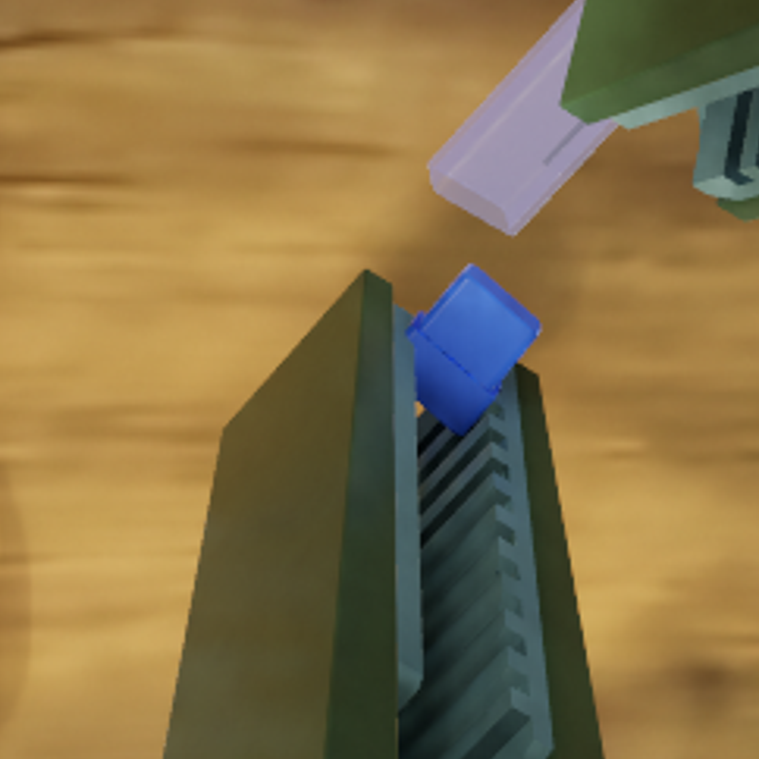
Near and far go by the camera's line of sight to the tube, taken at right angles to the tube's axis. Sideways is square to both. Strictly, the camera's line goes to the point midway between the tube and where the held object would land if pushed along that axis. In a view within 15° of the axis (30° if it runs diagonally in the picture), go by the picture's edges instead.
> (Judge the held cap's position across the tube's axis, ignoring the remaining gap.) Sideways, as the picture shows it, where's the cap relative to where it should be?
Too far right

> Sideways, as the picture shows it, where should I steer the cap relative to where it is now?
Further left

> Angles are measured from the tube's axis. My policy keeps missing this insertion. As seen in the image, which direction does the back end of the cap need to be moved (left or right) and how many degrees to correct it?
Left, 3 degrees

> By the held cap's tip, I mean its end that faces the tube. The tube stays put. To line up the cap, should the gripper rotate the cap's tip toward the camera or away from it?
Rotate the tip 5° toward the camera.

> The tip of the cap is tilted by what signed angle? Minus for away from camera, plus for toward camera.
-5°

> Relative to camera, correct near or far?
Far

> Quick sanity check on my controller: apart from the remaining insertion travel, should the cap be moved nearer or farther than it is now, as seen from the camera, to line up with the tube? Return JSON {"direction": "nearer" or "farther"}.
{"direction": "farther"}

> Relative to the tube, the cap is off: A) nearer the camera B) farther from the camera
A
